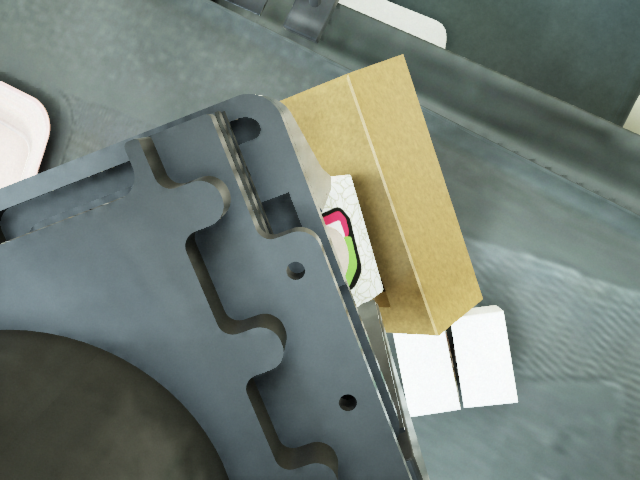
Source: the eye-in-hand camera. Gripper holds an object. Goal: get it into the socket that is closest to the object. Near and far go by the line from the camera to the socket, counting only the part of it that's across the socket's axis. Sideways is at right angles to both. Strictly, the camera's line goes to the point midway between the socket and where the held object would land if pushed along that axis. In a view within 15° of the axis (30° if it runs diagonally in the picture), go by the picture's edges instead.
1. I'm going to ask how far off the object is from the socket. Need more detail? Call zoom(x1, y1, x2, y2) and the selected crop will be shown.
zoom(210, 50, 510, 350)
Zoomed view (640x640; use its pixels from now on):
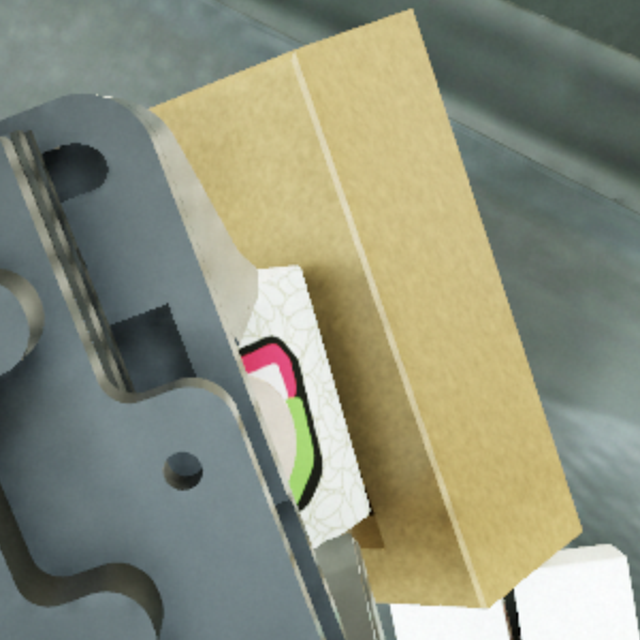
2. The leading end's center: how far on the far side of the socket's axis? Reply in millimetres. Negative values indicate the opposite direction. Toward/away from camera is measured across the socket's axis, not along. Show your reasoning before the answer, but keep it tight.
Leading end at (282, 391), socket at (288, 431)
Gap along the axis ≈ 3.3 mm
Pushed straight in, it lands at (298, 382)
Its miss has a component of 32.6 px to the near side
Scale that way ≈ 4.34 px/mm
Offset = 32.6 / 4.34 = 7.5 mm
Final answer: -7.5
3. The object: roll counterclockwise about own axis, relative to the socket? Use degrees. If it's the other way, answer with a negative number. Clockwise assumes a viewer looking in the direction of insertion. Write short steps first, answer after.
Across its leading end, its midline runs from (246, 268) to (317, 508)
Matched to the socket, that would run from (238, 270) to (325, 509)
So it's rolled about 5° clockwise
Final answer: -5
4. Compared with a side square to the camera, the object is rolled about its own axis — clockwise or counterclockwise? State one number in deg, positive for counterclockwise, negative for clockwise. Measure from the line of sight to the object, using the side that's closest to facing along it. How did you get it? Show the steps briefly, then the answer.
Across its leading end, its midline runs from (246, 268) to (317, 508)
Square to the camera, that would run from (217, 279) to (347, 504)
So it's rolled about 20° clockwise
Final answer: -20
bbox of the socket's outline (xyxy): [194, 298, 388, 549]
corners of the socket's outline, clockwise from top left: (194, 318), (298, 298), (388, 549), (280, 547)
